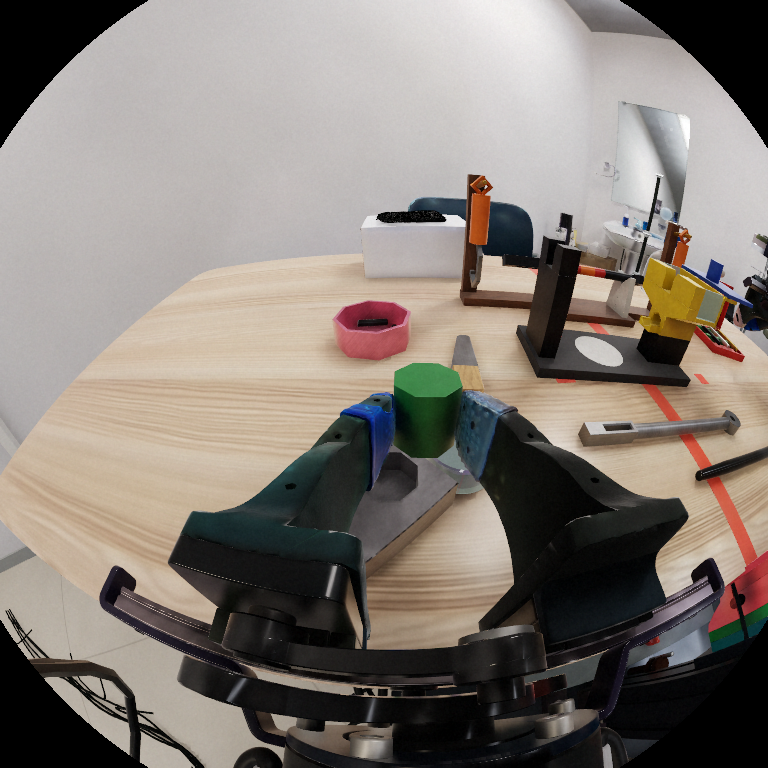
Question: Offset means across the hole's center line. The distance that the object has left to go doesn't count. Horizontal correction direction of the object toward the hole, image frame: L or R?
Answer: L
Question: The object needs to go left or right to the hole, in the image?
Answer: Left
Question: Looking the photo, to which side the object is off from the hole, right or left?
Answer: Right
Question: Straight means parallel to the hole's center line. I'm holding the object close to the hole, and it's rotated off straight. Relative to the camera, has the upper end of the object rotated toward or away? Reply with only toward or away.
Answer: away
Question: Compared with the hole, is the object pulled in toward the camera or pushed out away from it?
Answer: Pulled in
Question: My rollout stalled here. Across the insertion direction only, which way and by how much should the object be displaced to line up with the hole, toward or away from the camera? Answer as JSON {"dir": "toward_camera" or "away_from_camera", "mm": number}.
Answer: {"dir": "away_from_camera", "mm": 1.8}
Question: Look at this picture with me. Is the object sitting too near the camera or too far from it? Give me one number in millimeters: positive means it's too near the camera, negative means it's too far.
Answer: +1.8 mm
